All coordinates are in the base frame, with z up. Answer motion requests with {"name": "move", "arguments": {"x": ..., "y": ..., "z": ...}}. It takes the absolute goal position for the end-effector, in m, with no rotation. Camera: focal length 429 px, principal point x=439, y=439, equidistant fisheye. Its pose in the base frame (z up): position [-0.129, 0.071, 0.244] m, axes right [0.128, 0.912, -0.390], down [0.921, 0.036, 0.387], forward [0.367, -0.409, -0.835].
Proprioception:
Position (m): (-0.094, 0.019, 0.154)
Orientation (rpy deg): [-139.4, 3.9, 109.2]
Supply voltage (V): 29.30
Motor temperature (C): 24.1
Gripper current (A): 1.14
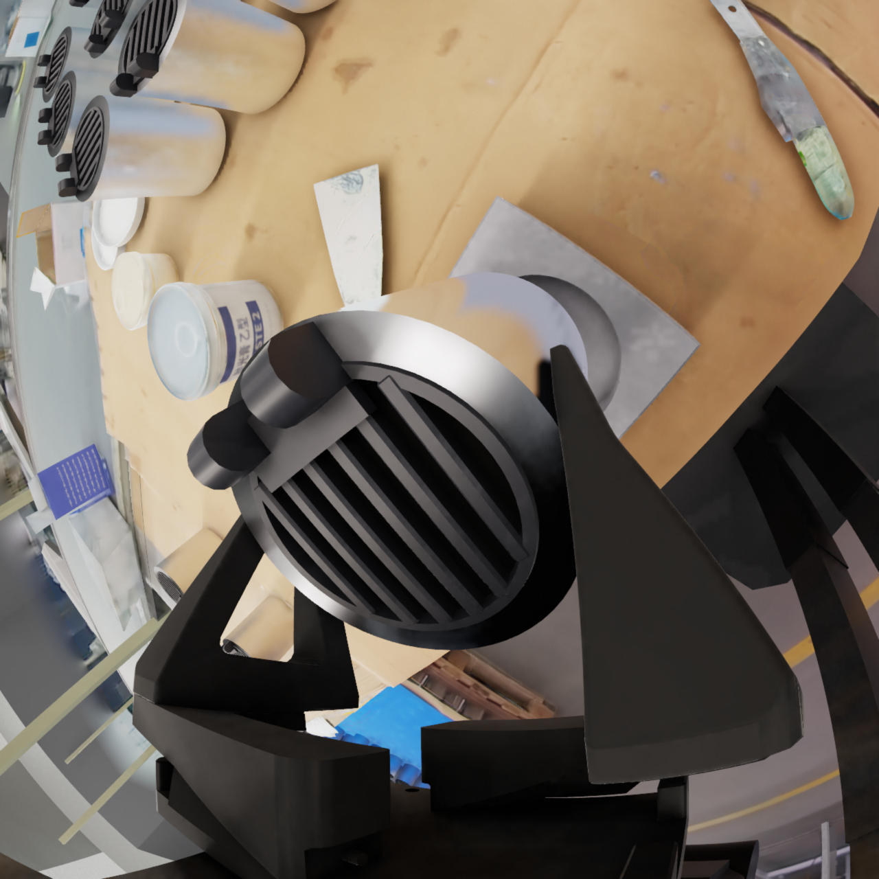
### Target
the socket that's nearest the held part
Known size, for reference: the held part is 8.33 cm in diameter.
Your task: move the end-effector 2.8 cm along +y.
{"name": "move", "arguments": {"x": -0.094, "y": 0.047, "z": 0.154}}
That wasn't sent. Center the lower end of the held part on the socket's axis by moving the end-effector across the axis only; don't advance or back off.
{"name": "move", "arguments": {"x": -0.090, "y": 0.032, "z": 0.154}}
